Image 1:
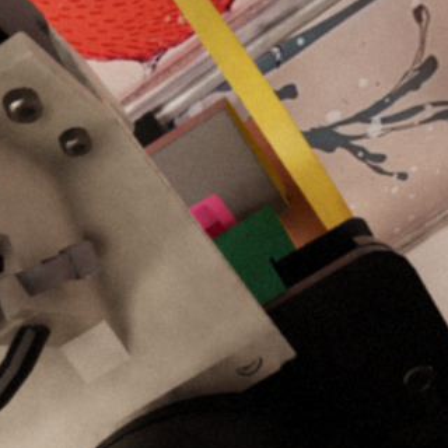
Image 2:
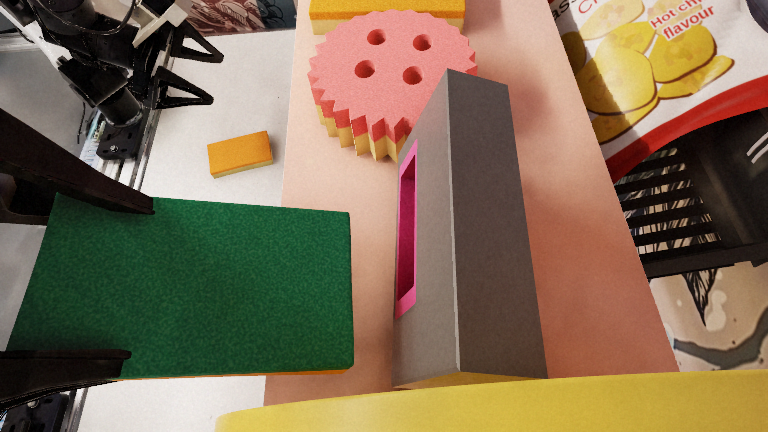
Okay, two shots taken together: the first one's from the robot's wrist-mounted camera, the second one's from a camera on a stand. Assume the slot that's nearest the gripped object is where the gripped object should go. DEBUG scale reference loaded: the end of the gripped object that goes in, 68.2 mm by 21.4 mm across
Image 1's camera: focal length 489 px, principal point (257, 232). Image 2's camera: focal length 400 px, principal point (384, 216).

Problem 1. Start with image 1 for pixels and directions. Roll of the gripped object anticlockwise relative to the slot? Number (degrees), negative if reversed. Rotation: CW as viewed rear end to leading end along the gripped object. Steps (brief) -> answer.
Across its leading end, its midline runs from (169, 286) to (281, 218)
Matched to the slot, that would run from (170, 287) to (280, 217)
So it's rolled about 1° clockwise
Answer: -1
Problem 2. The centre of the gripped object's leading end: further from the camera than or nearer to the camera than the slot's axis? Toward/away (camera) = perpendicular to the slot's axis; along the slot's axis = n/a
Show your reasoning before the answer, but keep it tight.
Image 1: leading end at (224, 252), slot at (167, 248)
Image 2: leading end at (347, 290), slot at (406, 225)
Let g be the gap along the axis, d the offset away from image 1's camera, and s the offset to the right in image 1
s ≈ 30.9 mm
In image 1 it looks -4.3 mm out along the axis: 0.47 g + 0.88 d - 0.1 s = -4.3
In image 2 it looks 21.0 mm out along the axis: 0.96 g + 0.28 d + 0.07 s = 21.0
Solving: g = 23.7 mm, d = -14.0 mm
Answer: nearer
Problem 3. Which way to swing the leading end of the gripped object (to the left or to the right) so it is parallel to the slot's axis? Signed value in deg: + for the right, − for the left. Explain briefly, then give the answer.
Leading end at (224, 252)
10 mm back along its center line: (226, 260)
If it were straight, that would be at (224, 262)
The difference has a component of 1.5 px to the right
At about 2.02 px/mm, that's 1.5 / 2.02 = 0.7 mm
Its rear end leans asin(0.7 / 10) = 4° that way, so its leading end points to the left
Answer: 4
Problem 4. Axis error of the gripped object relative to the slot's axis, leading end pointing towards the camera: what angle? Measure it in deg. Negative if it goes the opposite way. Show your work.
Leading end at (224, 252)
10 mm back along its center line: (226, 260)
If it were straight, that would be at (224, 262)
The difference has a component of 1.6 px nearer to the camera
At about 1.78 px/mm, that's 1.6 / 1.78 = 0.9 mm
Its rear end leans asin(0.9 / 10) = 5° that way, so its leading end points further from the camera
Answer: -5
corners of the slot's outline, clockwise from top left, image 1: (105, 263), (207, 202), (229, 233), (129, 291)
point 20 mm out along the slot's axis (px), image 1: (162, 265)
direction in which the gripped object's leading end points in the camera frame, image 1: [-0.14, -0.35, 0.92]
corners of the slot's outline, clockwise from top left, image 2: (415, 153), (414, 288), (397, 301), (400, 176)
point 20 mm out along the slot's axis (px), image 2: (366, 218)
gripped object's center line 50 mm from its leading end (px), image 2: (227, 288)
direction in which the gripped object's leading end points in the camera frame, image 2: [0.95, 0.08, 0.30]
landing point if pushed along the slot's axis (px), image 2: (398, 297)
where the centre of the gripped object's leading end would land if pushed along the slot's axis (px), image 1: (224, 232)
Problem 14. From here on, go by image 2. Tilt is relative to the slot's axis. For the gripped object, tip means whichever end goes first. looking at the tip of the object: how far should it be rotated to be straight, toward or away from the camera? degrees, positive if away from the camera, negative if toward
-4°
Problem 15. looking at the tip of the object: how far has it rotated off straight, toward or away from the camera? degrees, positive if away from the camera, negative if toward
+4°
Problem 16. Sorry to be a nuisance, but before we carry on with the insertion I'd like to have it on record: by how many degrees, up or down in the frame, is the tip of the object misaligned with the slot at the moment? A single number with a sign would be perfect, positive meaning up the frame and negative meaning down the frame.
+6°
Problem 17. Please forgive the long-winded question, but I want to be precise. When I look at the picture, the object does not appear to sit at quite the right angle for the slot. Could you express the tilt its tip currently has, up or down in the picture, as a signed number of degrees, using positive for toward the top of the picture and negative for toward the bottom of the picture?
+6°
